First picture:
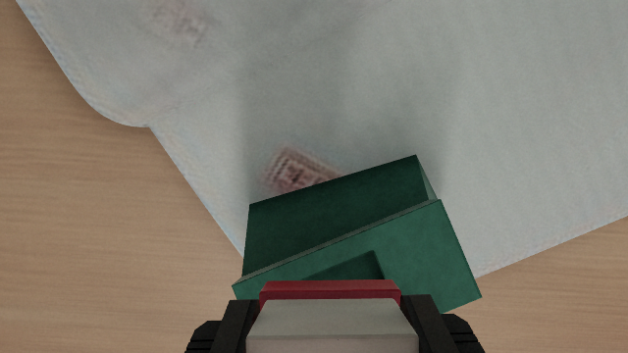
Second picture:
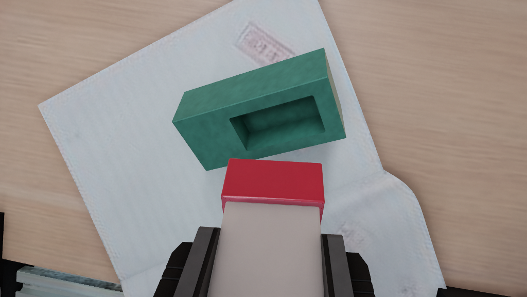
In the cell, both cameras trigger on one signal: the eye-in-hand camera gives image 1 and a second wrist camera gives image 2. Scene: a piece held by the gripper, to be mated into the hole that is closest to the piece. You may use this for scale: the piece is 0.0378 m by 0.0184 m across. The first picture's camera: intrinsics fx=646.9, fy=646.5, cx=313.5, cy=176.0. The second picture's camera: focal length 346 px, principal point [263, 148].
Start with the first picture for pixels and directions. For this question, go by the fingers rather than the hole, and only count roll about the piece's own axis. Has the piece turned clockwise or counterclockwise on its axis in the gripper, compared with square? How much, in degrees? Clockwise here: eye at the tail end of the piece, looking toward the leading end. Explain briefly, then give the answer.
Across its leading end, its midline runs from [266, 311] to [393, 310]
Square in the fingers, that would run from [266, 312] to [393, 309]
So it's rolled about 1° clockwise
Answer: 1° clockwise
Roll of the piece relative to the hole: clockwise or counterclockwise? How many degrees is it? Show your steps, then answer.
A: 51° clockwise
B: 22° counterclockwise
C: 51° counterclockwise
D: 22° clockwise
Across its leading end, its midline runs from [266, 311] to [393, 310]
Matched to the hole, that would run from [271, 335] to [389, 286]
So it's rolled about 22° clockwise
Answer: D
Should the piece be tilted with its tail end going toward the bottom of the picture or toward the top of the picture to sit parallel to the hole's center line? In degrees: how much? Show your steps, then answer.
Leading end at [330, 310]
30 mm back along its center line: [330, 333]
If it were straight, that would be at [330, 330]
The difference has a component of 2.3 px toward the bottom of the picture
At about 4.03 px/mm, that's 2.3 / 4.03 = 0.6 mm
Its tail end leans asin(0.6 / 30) = 1° that way, so its leading end points toward the top of the picture
Answer: 1° up
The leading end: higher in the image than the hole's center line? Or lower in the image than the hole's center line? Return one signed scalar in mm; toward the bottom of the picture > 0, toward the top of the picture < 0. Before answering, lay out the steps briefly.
Leading end at [330, 310], hole at [330, 302]
Gap along the axis ≈ 31.1 mm
Pushed straight in, it lands at [329, 296]
Its miss has a component of 6.8 px toward the top of the picture
Scale that way ≈ 2.92 px/mm
Offset = 6.8 / 2.92 = 2.3 mm
Answer: -2.3
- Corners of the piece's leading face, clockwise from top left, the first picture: [265, 280], [393, 279], [394, 341], [266, 342]
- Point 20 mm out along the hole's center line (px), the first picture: [330, 312]
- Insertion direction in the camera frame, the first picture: [0.02, 0.04, 1.00]
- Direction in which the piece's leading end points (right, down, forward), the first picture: [0.02, 0.02, 1.00]
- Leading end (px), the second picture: [274, 175]
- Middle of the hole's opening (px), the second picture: [277, 125]
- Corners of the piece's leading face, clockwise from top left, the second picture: [228, 157], [322, 162], [317, 192], [231, 187]
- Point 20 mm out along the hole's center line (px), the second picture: [275, 153]
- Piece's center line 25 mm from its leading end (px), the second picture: [271, 224]
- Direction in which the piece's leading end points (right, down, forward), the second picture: [0.07, -0.66, 0.75]
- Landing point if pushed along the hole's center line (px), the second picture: [277, 129]
